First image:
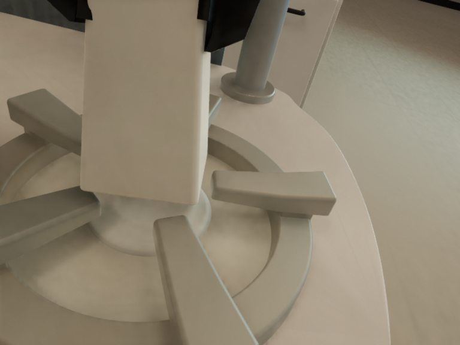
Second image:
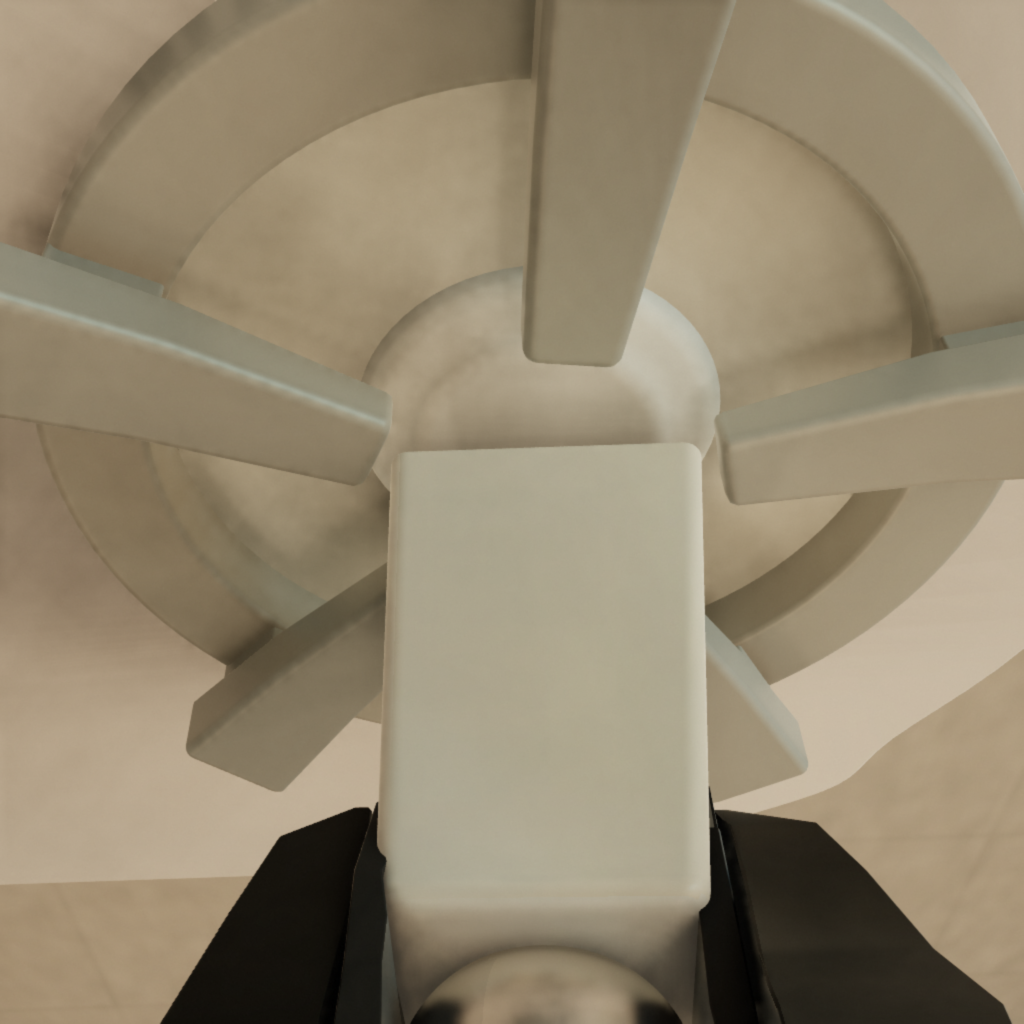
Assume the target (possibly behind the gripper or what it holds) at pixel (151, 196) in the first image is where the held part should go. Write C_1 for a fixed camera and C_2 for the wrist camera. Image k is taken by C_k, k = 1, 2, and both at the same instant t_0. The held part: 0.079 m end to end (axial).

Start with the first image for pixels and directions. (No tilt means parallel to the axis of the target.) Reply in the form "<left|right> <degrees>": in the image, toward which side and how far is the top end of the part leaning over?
left 2.2
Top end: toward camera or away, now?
away
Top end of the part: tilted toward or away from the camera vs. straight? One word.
away
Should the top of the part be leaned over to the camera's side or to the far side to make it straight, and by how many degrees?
To the camera's side, 7.7 degrees.
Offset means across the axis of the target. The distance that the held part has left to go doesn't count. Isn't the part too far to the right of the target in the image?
No
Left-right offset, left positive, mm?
0.8 mm
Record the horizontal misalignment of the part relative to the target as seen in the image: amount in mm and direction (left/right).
0.8 mm left
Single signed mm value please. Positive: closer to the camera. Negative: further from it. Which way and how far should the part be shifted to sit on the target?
-4.5
